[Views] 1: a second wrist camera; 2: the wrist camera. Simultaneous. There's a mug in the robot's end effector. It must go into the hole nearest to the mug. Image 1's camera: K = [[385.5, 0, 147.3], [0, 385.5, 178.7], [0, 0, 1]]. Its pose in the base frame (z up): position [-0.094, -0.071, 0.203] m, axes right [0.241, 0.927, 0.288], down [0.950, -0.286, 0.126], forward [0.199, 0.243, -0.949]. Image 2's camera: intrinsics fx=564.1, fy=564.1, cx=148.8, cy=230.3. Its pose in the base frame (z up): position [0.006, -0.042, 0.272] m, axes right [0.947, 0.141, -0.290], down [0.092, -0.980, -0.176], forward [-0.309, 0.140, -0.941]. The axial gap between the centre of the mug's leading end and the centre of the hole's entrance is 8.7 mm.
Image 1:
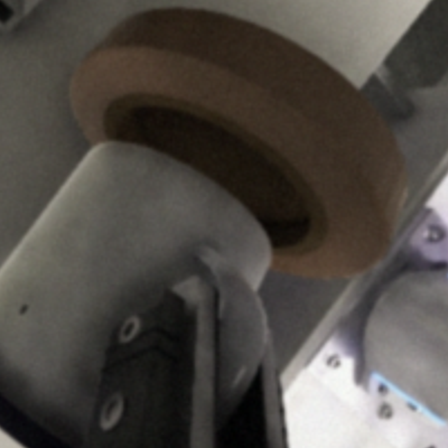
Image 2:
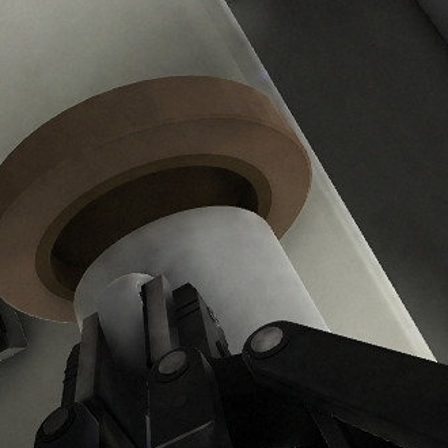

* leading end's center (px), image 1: (179, 202)
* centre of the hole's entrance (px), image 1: (202, 184)
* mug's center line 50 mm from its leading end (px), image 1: (109, 315)
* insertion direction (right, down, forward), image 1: [0.54, -0.76, 0.35]
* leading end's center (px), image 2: (171, 267)
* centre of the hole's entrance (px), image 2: (157, 240)
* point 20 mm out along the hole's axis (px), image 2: (174, 284)
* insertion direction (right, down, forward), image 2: [-0.30, -0.79, 0.53]
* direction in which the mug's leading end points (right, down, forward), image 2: [-0.34, -0.78, 0.52]
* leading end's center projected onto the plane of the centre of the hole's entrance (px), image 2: (163, 249)
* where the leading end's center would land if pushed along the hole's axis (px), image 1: (190, 185)
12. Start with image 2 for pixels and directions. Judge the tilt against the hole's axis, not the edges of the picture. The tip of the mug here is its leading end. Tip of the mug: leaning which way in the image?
Left
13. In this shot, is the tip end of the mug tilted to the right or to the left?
It's tilted to the left.
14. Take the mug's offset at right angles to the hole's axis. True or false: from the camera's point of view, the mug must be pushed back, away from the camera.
False
